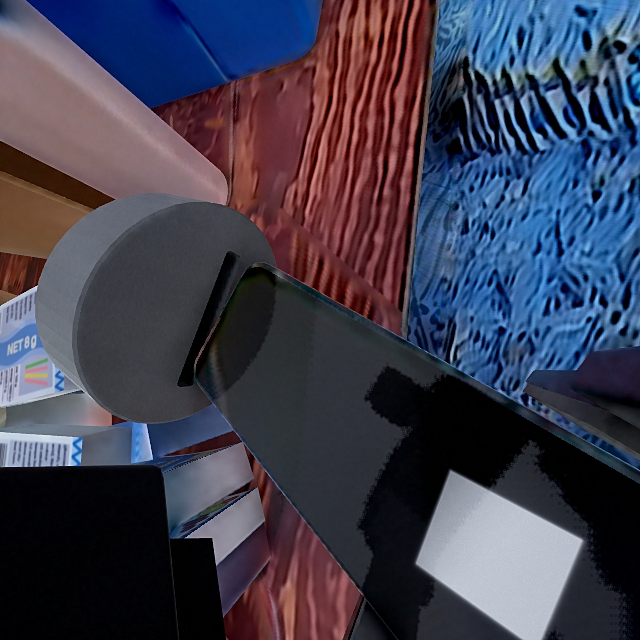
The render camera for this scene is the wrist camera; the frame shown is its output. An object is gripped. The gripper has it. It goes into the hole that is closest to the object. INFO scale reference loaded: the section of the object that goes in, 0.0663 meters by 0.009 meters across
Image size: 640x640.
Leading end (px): (224, 316)
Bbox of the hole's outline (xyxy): [175, 249, 242, 387]
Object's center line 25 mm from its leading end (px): (259, 346)
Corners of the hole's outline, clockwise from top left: (227, 249), (242, 257), (193, 385), (175, 387)
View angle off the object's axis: 49.8°
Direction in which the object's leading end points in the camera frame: [-0.74, -0.52, 0.42]
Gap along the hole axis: 6.0 mm
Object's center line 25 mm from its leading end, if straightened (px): (265, 334)
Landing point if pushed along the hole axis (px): (215, 312)
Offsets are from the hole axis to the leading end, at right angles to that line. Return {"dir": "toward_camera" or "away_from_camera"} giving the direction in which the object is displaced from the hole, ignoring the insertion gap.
{"dir": "away_from_camera"}
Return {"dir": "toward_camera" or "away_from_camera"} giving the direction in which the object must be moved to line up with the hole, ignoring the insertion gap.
{"dir": "toward_camera"}
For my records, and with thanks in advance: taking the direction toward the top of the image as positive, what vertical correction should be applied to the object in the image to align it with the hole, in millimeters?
-4.1 mm
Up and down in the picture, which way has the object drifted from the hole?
Up
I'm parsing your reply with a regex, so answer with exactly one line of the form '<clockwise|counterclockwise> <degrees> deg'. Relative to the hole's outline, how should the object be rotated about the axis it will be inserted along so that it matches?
clockwise 2.6 deg
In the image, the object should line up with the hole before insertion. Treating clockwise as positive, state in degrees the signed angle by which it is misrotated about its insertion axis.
-2.6°
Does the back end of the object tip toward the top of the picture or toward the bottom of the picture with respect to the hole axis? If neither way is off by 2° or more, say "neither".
Down
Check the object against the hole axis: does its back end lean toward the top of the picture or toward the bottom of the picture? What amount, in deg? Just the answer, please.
13.0° down
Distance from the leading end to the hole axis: 4.3 mm
